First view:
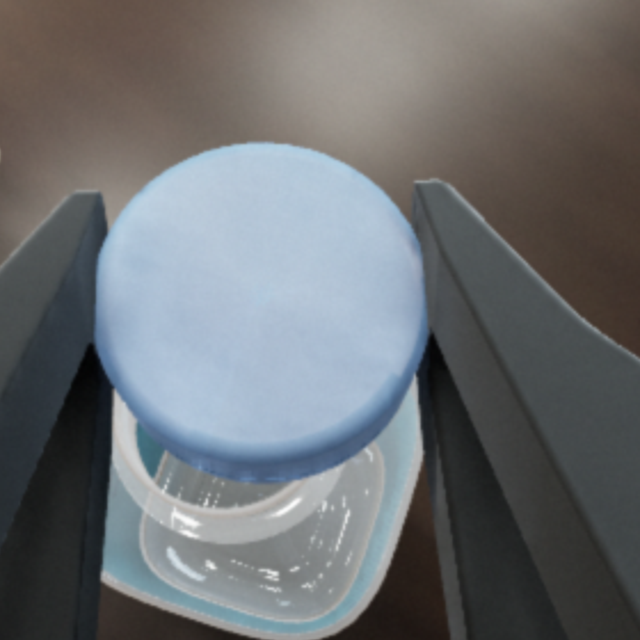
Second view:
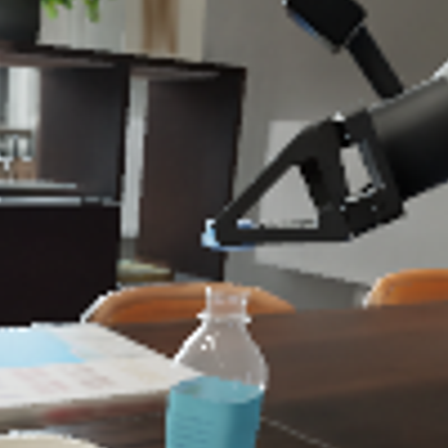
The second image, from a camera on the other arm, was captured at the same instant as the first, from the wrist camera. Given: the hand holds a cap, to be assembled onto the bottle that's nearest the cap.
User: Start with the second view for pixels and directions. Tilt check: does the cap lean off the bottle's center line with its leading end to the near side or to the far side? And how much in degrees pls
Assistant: 1° to the near side

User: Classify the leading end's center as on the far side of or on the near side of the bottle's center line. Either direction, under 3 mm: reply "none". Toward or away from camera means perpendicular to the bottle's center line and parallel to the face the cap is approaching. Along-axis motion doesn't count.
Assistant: Far side

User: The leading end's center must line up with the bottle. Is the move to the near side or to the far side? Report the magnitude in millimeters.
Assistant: 6.4 mm to the near side
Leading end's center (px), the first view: (264, 335)
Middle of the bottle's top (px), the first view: (220, 406)
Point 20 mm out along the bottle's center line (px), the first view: (207, 374)
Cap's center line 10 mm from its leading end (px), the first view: (261, 310)
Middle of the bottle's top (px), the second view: (227, 291)
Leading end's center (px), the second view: (228, 246)
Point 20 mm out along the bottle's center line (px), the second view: (230, 259)
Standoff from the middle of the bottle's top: 27.1 mm
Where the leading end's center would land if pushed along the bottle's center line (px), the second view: (224, 289)
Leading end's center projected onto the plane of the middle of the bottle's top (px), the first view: (272, 384)
